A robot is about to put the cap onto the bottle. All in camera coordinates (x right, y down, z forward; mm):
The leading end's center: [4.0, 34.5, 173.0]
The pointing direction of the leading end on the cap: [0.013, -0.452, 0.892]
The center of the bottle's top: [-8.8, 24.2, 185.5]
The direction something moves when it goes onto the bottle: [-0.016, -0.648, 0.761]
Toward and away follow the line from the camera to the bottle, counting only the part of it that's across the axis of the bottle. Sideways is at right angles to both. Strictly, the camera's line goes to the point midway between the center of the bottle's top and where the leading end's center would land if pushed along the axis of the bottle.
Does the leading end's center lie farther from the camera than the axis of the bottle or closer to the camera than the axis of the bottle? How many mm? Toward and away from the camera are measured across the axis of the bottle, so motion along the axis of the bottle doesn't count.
0.3 mm closer
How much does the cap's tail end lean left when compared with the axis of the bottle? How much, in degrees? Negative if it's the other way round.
2
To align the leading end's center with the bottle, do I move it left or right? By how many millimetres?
12.6 mm left
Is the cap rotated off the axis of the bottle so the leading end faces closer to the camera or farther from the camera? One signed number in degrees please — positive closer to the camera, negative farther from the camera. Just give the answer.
-14
